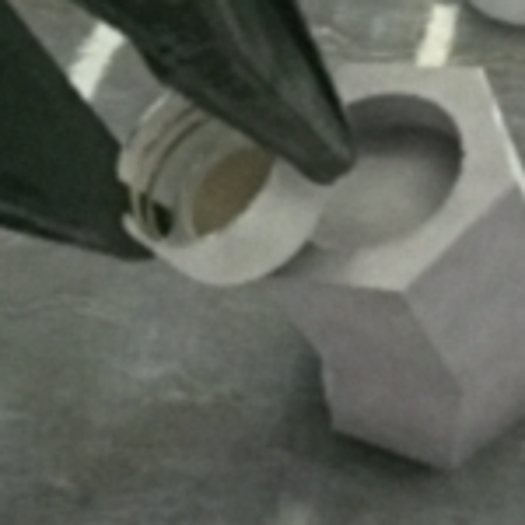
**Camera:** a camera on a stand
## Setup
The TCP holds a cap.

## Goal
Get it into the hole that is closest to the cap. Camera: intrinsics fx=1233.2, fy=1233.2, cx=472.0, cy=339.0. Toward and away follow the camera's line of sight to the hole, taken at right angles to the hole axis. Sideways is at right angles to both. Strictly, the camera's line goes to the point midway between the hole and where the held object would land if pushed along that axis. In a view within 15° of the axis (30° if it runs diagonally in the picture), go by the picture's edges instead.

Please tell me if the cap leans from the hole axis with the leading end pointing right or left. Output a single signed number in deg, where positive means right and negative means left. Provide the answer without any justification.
8
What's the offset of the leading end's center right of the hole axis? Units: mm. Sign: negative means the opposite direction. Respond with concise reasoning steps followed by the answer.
Leading end at [248, 203], hole at [371, 169]
Gap along the axis ≈ 3.4 mm
Pushed straight in, it lands at [257, 215]
Its miss has a component of 120.4 px left
Scale that way ≈ 6.32 px/mm
Offset = 120.4 / 6.32 = 19.1 mm
So: -19.1
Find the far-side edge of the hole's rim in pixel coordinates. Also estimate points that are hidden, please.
[330, 112]
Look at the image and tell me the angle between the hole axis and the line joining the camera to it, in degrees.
43°
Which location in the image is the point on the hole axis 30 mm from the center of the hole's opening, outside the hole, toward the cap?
[295, 39]
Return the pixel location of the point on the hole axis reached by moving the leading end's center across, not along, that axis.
[363, 155]
